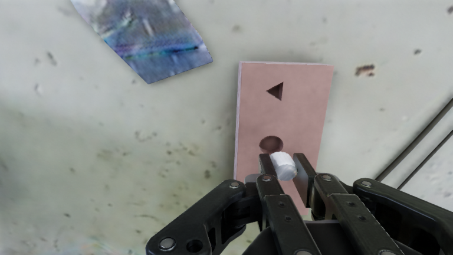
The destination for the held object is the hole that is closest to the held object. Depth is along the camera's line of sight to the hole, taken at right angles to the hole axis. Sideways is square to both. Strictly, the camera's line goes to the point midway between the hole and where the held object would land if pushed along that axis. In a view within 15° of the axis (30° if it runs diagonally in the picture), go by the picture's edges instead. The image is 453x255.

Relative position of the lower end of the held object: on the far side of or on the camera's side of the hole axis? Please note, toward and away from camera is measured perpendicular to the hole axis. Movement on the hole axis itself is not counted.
far side
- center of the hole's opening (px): (271, 145)
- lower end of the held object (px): (279, 161)
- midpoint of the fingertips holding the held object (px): (280, 165)
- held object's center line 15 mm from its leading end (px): (285, 171)
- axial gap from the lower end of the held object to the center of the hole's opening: 25.0 mm
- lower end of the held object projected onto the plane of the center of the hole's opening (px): (271, 147)
